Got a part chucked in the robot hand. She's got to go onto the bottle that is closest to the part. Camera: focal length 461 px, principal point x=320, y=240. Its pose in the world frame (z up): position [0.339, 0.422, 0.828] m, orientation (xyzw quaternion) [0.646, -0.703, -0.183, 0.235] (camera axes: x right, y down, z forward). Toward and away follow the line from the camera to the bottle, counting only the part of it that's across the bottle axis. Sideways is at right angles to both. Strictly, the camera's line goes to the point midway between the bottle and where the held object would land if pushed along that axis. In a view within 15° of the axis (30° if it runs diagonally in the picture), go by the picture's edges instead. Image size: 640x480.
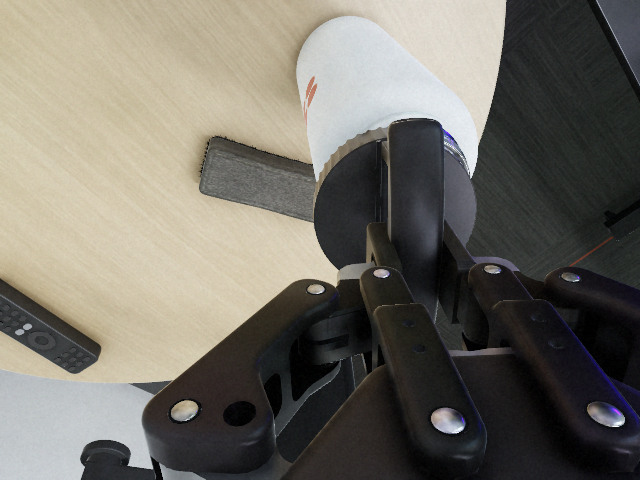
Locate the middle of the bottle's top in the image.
x=413, y=192
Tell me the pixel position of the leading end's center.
x=387, y=200
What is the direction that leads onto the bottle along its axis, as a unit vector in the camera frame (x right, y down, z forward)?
[-0.09, -0.56, 0.82]
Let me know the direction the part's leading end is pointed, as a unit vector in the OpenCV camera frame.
[-0.01, -0.42, 0.91]
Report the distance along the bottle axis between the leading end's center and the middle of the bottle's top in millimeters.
12.7 mm
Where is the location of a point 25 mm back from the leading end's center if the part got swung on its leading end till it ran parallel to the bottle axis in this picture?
x=400, y=230
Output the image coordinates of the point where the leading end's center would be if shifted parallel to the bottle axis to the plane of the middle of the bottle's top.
x=382, y=187
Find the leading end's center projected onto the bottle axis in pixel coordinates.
x=420, y=205
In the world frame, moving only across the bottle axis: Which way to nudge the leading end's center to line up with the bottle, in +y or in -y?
-y
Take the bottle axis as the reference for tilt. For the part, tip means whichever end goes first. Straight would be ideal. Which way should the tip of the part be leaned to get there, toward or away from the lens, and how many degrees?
Toward the lens, 10°
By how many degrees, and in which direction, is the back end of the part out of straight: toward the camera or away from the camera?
10°, toward the camera
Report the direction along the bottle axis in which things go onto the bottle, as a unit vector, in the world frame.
[0.00, 0.00, -1.00]
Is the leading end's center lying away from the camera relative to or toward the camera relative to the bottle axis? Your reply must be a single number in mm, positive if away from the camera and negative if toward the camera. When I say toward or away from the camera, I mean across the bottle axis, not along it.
-10.5
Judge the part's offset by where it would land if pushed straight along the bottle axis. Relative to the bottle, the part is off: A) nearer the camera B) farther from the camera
A
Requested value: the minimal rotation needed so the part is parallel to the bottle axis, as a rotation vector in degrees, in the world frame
[4, -9, 0]
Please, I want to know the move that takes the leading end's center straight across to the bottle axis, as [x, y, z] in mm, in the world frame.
[-4.4, -15.6, 0.0]
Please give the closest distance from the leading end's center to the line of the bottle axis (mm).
16.2
